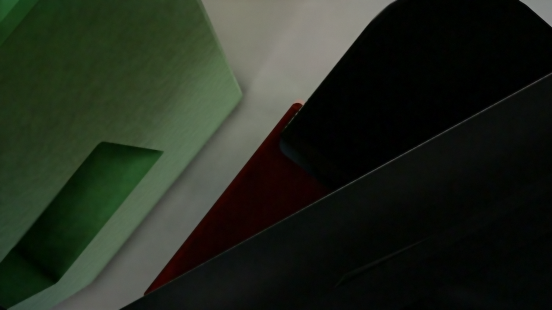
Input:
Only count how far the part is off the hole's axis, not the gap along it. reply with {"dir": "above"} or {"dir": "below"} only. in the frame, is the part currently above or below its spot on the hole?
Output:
{"dir": "above"}
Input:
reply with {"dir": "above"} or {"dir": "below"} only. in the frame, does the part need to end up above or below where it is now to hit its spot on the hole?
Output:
{"dir": "below"}
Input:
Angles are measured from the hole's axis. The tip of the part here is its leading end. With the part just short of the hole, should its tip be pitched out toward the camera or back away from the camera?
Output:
Back away from the camera
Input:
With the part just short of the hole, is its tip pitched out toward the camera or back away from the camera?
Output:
Out toward the camera
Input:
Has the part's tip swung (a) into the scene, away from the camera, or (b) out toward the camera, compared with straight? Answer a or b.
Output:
b
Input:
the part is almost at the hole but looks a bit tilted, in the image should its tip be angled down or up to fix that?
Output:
its tip should be angled up.
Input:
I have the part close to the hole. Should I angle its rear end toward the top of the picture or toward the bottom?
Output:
Bottom
